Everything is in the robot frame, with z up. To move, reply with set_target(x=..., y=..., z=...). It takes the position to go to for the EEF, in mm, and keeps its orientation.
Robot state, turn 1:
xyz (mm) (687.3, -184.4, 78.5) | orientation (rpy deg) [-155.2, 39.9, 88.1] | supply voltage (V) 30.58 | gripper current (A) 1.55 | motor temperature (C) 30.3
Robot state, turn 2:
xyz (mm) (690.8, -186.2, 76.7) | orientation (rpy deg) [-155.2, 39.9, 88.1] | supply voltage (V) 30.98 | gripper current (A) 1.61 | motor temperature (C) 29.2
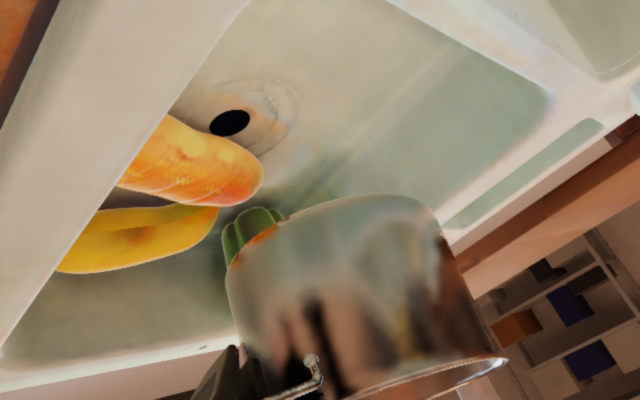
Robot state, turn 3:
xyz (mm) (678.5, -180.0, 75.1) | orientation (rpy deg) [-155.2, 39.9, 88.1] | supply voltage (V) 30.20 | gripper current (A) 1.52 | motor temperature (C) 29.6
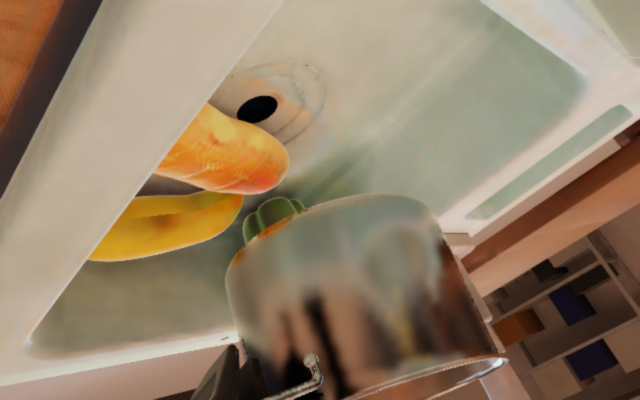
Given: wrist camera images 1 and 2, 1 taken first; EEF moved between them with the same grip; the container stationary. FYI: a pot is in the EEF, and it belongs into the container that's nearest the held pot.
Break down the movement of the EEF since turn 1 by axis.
(-8.8, 4.4, -3.4)

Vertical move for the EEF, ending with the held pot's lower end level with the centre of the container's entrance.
set_target(x=678.5, y=-180.0, z=70.3)
